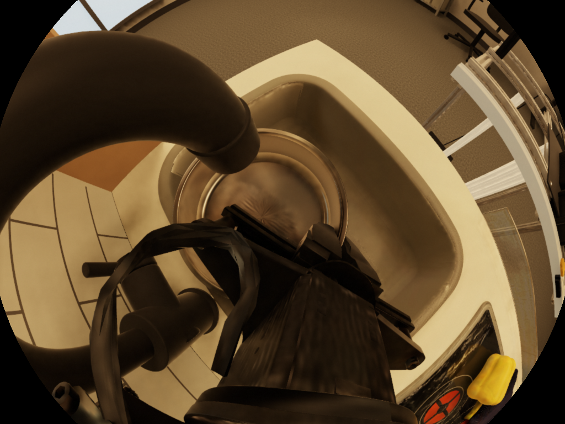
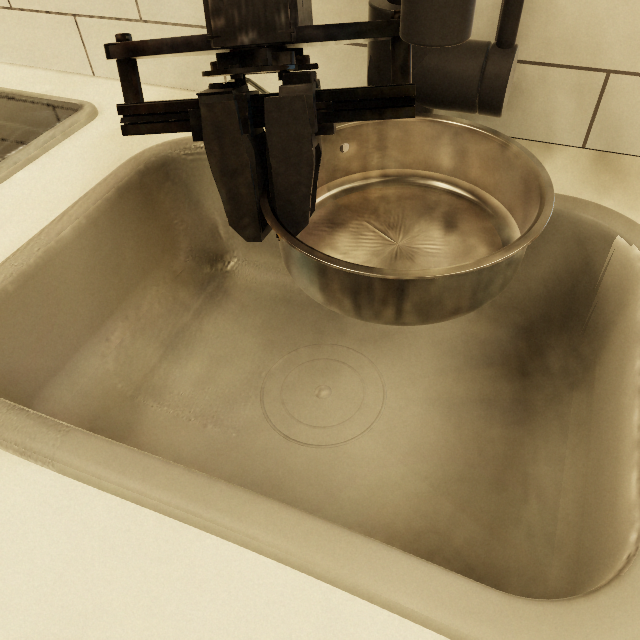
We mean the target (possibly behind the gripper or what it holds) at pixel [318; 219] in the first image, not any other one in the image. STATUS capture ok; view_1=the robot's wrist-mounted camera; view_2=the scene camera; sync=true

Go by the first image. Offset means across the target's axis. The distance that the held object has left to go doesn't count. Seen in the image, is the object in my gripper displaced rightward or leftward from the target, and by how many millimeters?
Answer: Leftward, 37.6 mm

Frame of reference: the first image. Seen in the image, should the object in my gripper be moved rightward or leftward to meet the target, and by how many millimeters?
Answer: Rightward, 37.6 mm

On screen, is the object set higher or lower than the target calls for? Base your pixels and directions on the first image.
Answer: higher
